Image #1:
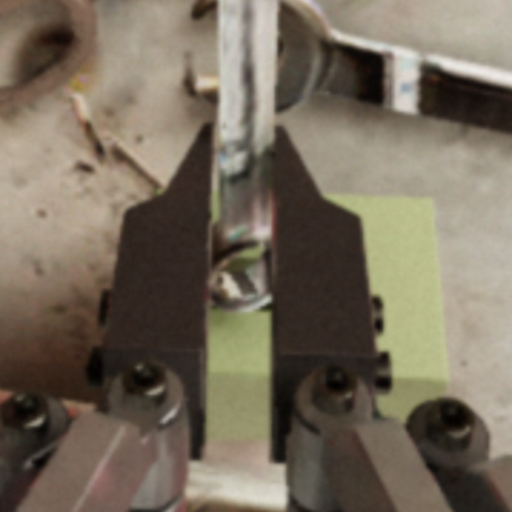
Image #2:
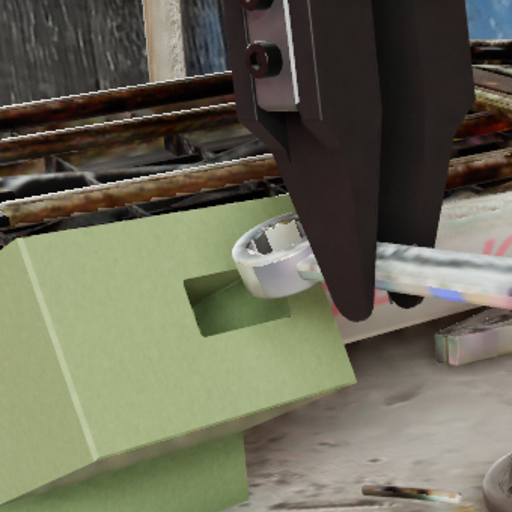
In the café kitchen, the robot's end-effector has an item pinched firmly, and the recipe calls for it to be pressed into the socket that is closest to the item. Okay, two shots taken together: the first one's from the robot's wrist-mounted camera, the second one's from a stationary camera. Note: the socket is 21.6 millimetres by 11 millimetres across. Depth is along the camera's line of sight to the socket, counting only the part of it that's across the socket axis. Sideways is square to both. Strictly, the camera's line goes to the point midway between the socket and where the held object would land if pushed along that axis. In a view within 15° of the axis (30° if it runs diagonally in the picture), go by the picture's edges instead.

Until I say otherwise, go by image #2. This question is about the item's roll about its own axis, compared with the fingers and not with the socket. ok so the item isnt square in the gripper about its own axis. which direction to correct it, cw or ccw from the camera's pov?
cw

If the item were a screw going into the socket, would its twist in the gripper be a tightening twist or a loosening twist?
It would be a loosening twist of 22 degrees.

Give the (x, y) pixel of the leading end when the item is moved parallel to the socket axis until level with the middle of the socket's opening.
(228, 263)

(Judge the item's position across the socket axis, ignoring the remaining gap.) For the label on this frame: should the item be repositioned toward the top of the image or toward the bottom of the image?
Bottom

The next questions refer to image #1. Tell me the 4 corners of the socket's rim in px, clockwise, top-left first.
(195, 256), (301, 259), (300, 311), (191, 308)

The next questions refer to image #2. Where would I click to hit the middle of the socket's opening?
(238, 298)

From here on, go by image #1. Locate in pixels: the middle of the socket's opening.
(247, 283)

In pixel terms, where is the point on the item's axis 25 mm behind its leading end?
(243, 190)

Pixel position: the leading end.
(243, 298)

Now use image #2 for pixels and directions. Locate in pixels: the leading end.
(253, 249)

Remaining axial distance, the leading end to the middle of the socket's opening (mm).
8.1 mm

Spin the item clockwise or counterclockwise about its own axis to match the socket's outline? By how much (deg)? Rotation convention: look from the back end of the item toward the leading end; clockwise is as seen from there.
Clockwise, 23 deg

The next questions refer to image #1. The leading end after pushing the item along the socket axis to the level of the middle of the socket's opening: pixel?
(243, 316)

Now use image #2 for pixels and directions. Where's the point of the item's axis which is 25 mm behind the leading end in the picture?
(351, 260)

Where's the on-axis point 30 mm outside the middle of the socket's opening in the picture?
(337, 245)

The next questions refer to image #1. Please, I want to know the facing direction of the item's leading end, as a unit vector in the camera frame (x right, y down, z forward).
[-0.01, 0.90, 0.43]

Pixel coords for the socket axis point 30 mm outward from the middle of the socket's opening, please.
(247, 209)

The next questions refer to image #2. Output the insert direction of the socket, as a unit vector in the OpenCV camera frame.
[-0.67, 0.27, 0.69]

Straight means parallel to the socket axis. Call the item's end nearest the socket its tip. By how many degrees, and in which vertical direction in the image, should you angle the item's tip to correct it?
23° down

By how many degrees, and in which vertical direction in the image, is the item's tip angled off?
23° up

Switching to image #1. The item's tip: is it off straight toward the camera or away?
Toward, by 24°.

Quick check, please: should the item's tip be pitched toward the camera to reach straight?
No

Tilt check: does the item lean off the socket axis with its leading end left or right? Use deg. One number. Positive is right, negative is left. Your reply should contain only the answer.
0
